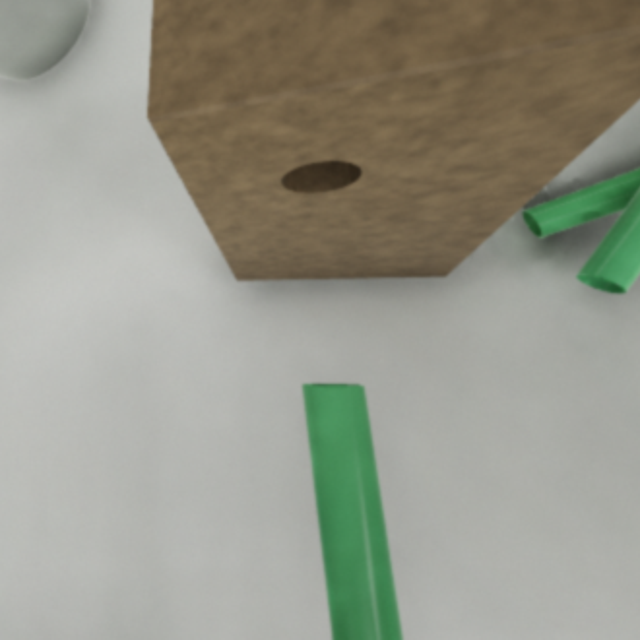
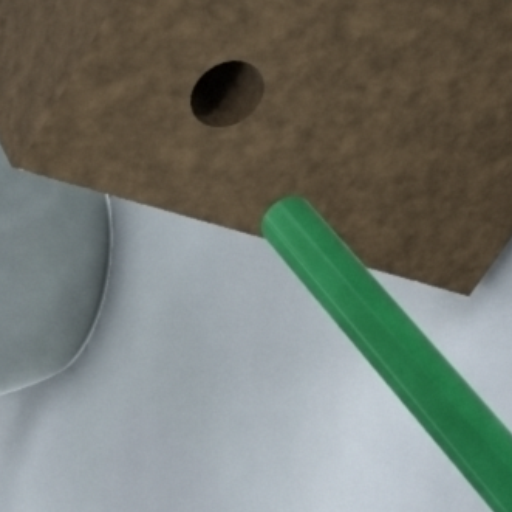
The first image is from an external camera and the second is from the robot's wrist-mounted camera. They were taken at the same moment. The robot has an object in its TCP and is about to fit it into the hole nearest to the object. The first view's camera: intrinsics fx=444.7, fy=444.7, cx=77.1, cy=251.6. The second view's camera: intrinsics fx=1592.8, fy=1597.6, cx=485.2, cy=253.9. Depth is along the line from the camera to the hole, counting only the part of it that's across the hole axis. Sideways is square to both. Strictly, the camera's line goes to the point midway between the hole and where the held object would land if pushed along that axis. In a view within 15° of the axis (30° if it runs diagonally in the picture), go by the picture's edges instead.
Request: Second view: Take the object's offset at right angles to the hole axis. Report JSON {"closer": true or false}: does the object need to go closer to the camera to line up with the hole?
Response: {"closer": false}

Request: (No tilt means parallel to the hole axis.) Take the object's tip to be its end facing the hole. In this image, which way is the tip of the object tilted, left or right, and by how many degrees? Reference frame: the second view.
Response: Left, 5 degrees

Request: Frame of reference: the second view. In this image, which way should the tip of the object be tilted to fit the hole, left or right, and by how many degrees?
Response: Right, 5 degrees

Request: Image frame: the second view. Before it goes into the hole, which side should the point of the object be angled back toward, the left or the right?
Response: It should be angled back toward the right.

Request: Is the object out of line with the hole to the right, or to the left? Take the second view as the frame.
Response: left

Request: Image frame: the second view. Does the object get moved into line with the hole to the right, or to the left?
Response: right
